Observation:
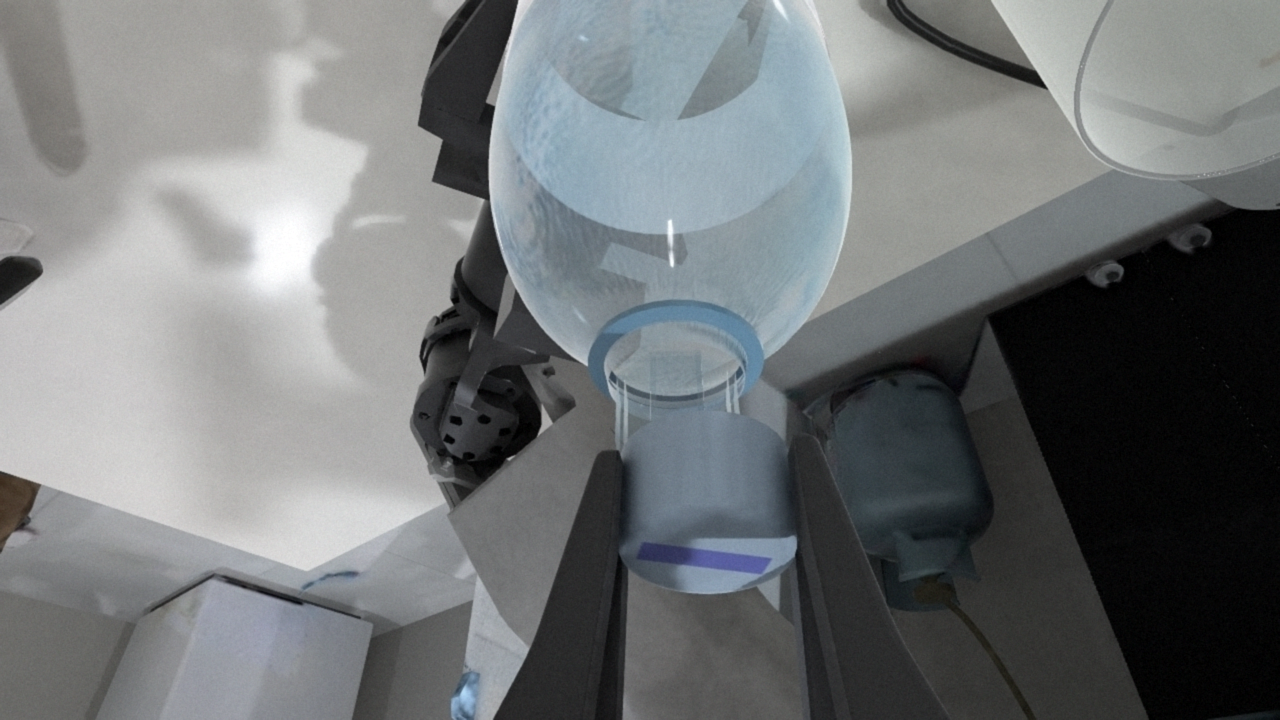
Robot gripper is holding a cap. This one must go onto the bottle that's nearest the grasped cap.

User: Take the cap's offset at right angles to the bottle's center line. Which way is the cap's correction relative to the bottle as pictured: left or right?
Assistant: Left
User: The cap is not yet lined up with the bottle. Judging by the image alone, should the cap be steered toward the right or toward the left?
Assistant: Toward the left
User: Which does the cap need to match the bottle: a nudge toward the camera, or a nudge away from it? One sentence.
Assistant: It needs a nudge toward the camera.
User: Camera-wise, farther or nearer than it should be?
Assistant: Farther
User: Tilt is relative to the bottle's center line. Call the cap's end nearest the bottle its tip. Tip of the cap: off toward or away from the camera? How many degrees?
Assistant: Away, 4.1°
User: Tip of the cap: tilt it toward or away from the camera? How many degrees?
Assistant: Toward, 4.1°
